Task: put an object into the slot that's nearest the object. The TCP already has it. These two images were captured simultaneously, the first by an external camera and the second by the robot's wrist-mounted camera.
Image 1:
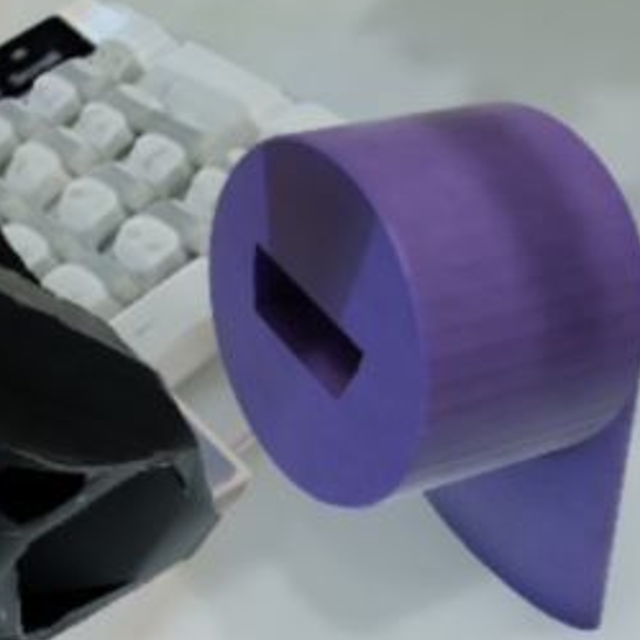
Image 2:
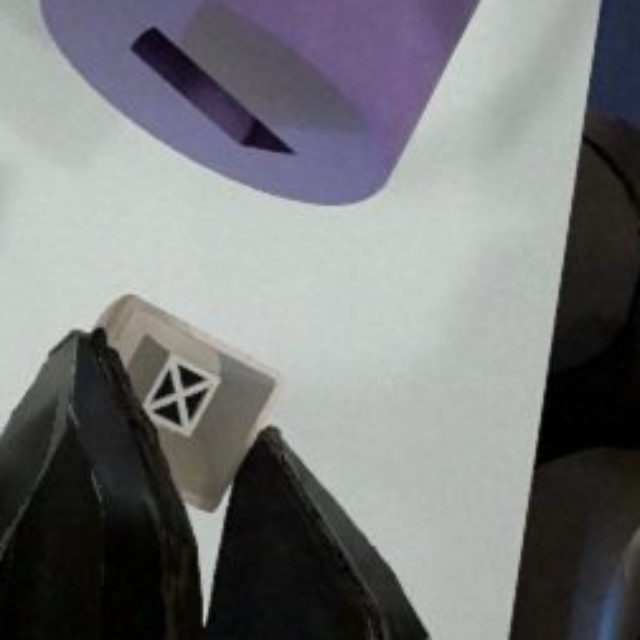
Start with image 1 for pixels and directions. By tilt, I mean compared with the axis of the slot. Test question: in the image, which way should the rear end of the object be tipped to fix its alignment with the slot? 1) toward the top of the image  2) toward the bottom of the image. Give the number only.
1
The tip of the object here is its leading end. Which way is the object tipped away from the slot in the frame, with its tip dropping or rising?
rising
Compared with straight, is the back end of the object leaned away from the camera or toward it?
Away from the camera
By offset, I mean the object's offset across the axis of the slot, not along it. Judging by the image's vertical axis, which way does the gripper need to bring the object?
Up
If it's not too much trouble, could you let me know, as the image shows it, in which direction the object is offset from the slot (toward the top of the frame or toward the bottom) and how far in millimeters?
Toward the bottom of the frame, 9.0 mm
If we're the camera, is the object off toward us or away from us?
toward us
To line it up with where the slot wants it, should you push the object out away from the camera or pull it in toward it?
Push out
